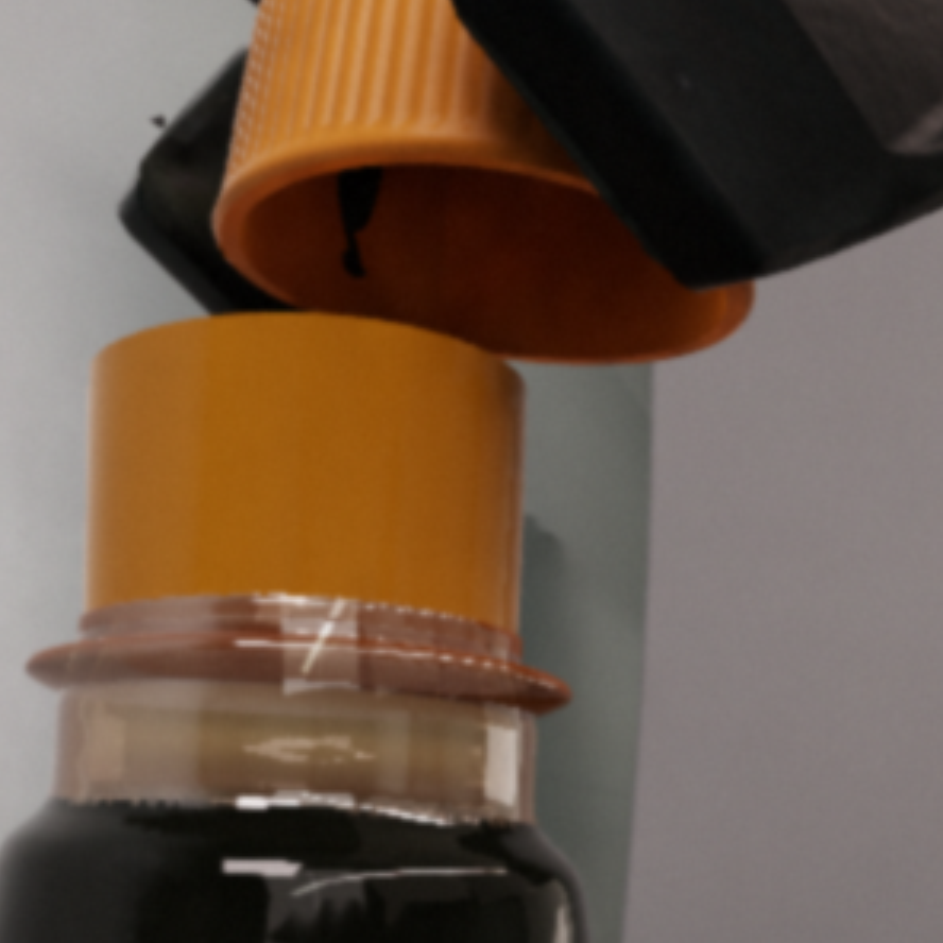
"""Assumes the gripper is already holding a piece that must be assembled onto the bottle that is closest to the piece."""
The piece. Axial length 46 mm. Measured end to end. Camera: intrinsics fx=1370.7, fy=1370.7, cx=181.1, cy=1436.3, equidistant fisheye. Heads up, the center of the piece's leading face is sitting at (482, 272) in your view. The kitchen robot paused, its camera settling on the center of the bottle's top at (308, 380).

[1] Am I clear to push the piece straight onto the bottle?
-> No. Swing the piece's tail end 5° to the left and 2° nearer to the camera, pivoting on its lower end. Move the piece 10.0 mm to the left. Then push it straight on.
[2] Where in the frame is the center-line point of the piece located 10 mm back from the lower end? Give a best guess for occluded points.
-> (497, 142)
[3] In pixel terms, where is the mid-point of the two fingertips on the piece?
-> (368, 201)
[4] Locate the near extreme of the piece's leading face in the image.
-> (503, 156)
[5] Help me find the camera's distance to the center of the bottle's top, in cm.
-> 8.8 cm
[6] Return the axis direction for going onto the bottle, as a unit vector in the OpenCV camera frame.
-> [-0.03, 0.89, 0.46]
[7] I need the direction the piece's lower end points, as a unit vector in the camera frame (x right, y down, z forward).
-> [-0.12, 0.90, 0.43]
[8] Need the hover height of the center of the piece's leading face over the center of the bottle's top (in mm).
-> 8.2
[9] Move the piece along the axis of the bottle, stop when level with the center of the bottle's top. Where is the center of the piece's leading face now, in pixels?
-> (480, 391)
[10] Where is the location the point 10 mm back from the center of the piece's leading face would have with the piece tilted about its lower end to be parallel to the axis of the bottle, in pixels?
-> (482, 137)
